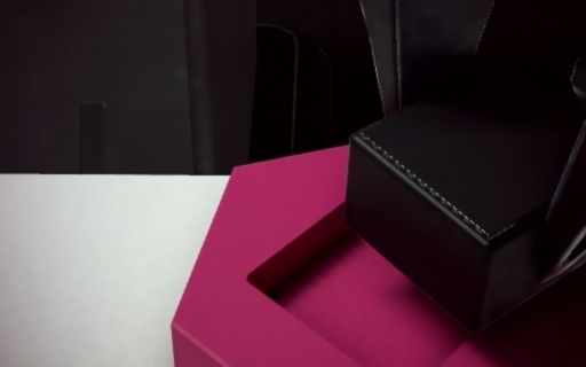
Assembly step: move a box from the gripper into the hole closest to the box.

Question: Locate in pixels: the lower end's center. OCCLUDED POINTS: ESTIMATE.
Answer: (476, 234)

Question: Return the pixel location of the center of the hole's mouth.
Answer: (393, 274)

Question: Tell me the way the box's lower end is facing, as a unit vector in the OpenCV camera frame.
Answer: [-0.03, 0.73, 0.68]

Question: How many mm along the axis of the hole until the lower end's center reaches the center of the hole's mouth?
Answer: 8.1 mm

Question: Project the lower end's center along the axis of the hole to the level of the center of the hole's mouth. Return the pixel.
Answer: (473, 256)

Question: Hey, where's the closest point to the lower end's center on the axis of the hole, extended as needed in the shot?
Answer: (395, 252)

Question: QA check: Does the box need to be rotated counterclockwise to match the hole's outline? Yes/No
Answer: Yes

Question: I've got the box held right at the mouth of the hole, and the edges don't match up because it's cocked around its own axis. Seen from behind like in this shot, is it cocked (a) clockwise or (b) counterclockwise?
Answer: a

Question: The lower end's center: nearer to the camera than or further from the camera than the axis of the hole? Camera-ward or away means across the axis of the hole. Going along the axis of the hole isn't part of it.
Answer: further

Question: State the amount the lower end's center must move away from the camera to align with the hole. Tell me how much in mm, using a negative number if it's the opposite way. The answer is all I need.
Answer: -9.7

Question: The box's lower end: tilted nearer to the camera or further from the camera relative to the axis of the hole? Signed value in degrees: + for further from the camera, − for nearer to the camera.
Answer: -1
